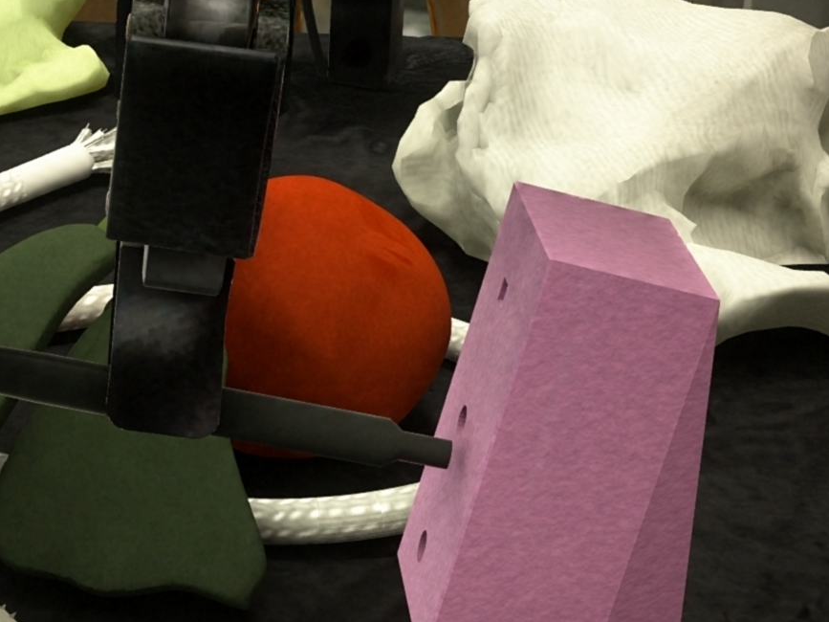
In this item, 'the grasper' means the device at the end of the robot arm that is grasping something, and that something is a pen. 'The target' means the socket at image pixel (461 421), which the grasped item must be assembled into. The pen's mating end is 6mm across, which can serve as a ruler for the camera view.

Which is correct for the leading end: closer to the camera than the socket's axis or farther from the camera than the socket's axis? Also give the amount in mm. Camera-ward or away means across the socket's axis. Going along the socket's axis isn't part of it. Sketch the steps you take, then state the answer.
Leading end at (448, 454), socket at (461, 421)
Gap along the axis ≈ 2.7 mm
Pushed straight in, it lands at (461, 457)
Its miss has a component of 8.0 px closer to the camera
Scale that way ≈ 1.08 px/mm
Offset = 8.0 / 1.08 = 7.4 mm
=> 7.4 mm closer

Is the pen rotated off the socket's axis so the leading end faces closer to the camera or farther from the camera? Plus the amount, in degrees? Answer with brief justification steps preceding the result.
Leading end at (448, 454)
50 mm back along its center line: (206, 409)
If it were straight, that would be at (209, 400)
The difference has a component of 1.8 px farther from the camera
At about 0.58 px/mm, that's 1.8 / 0.58 = 3.1 mm
Its tail end leans asin(3.1 / 50) = 4° that way, so its leading end points closer to the camera
=> 4° closer

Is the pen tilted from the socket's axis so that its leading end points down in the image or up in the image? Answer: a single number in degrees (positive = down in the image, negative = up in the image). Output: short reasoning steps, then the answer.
Leading end at (448, 454)
50 mm back along its center line: (206, 409)
If it were straight, that would be at (209, 400)
The difference has a component of 9.1 px down in the image
At about 5.02 px/mm, that's 9.1 / 5.02 = 1.8 mm
Its tail end leans asin(1.8 / 50) = 2° that way, so its leading end points up in the image
=> -2

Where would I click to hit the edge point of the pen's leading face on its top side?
(451, 440)

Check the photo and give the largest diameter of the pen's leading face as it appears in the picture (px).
30

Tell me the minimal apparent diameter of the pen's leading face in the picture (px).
5

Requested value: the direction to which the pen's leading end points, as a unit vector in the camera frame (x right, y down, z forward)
[0.98, 0.19, 0.11]

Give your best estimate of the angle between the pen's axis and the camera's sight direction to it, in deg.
81

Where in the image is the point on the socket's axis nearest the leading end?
(449, 418)
